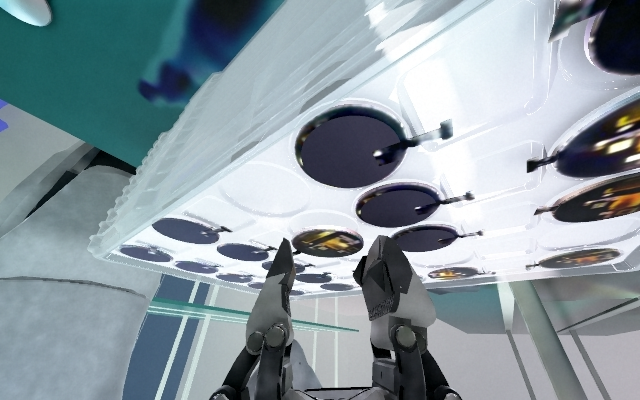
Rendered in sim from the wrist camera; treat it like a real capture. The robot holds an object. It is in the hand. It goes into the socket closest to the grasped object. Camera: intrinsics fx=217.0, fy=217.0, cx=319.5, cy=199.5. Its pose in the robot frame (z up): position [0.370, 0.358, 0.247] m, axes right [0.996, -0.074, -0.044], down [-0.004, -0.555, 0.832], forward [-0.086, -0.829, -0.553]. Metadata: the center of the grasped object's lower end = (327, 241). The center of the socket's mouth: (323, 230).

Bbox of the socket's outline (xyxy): [287, 212, 359, 244]
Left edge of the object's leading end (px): (291, 239)
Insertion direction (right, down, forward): [0.04, -0.83, 0.55]
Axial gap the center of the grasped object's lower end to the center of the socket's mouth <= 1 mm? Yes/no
No
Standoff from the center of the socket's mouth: 10 mm
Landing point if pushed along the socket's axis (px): (327, 226)
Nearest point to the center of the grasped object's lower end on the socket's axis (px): (322, 244)
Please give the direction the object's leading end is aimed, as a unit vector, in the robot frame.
[0.00, 0.00, -1.00]
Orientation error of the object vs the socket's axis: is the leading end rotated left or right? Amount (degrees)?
0.0 degrees
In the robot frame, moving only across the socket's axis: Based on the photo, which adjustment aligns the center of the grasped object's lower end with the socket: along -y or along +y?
-y
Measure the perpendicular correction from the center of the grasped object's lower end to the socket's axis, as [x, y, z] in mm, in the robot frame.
[-3.5, -5.5, 0.0]
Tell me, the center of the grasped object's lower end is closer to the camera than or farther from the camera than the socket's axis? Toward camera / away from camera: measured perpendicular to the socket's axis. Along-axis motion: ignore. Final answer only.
Closer
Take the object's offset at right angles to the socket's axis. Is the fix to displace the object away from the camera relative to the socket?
Yes
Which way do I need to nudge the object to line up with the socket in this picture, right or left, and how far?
Left, 3 mm
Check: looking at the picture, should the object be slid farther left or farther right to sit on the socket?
Farther left
